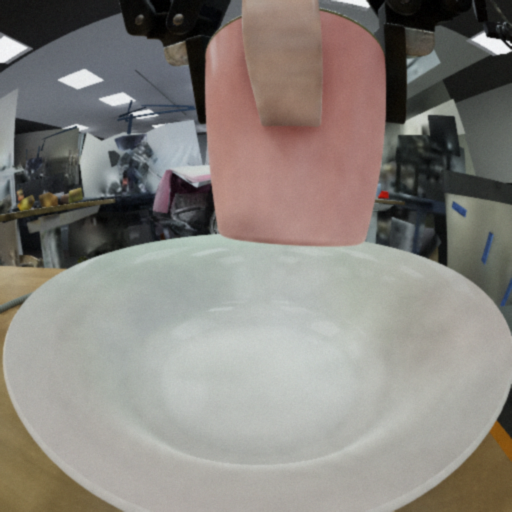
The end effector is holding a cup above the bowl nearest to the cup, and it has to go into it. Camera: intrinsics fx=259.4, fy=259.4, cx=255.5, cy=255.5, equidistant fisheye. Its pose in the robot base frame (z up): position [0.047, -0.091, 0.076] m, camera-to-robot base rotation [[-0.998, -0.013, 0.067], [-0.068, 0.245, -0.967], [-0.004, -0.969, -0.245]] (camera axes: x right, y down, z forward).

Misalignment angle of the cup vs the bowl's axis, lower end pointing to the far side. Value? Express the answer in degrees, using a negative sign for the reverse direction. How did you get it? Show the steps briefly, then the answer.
If it were straight, the cup would be seen about 80° from end-on
It's seen about 85° from end-on
Its back end leans 85 - 80 = 5° to the far side, so its lower end points to the near side
=> -5

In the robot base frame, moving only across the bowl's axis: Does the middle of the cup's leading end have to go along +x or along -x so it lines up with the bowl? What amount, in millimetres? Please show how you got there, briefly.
Move right ≈ -11.3 mm, along [-1.00, 0.01, 0.00]
Move to the far side ≈ -1.5 mm, along [-0.01, -1.00, 0.00]
x: -11.3 × -1.0 + -1.5 × -0.01 = 11.3 mm
=> +x, 11.3 mm

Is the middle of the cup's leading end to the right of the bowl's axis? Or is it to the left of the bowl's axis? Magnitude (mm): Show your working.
Lower end at [291, 238], bowl at [258, 269]
Gap along the axis ≈ 10.8 mm
Pushed straight in, it lands at [290, 268]
Its miss has a component of 32.3 px right
Scale that way ≈ 2.87 px/mm
Offset = 32.3 / 2.87 = 11.3 mm
=> right, 11.3 mm

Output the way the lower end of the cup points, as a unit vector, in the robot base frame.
[0.04, 0.09, -1.00]

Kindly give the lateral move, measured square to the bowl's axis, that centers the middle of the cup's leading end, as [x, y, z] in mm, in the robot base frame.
[11.3, 1.4, 0.0]

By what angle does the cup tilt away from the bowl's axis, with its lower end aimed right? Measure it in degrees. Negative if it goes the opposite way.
-2

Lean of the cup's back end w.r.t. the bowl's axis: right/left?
right
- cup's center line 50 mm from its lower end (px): [295, 99]
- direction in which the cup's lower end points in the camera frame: [-0.04, 0.99, 0.16]
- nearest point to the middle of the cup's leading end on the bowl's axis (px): [258, 238]
